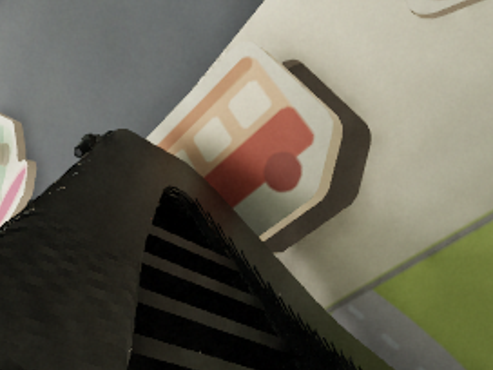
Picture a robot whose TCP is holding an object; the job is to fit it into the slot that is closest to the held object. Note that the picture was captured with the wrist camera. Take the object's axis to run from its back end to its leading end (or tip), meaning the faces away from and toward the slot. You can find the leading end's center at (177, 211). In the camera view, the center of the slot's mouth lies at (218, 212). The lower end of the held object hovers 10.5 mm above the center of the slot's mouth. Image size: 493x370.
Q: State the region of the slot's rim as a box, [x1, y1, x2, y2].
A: [124, 59, 368, 322]

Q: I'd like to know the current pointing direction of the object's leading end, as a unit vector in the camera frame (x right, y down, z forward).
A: [0.64, 0.07, 0.76]

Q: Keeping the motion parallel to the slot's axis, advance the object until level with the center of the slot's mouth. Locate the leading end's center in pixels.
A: (216, 211)

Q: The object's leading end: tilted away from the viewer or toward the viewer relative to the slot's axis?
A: away

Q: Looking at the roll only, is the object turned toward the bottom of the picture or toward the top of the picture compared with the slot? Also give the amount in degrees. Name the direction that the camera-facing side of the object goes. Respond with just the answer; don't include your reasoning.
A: up, 1 deg

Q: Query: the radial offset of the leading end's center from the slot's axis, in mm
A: 1 mm
